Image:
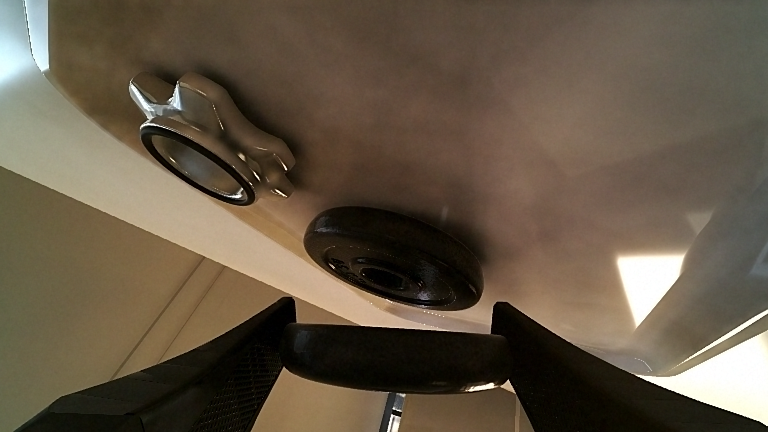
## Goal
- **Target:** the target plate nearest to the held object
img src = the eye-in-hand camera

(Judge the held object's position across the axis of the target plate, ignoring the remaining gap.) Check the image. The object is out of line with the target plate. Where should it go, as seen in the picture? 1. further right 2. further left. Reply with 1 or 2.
2
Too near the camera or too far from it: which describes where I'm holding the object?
Too near the camera.
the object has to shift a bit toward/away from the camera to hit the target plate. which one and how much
away, 4.4 mm
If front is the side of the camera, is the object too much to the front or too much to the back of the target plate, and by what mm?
Too much to the front, 4.4 mm.
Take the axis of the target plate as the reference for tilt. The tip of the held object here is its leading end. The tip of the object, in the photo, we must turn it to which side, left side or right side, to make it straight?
right
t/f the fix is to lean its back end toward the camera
true
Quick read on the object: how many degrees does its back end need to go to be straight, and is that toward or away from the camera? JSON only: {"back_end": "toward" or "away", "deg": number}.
{"back_end": "toward", "deg": 5}
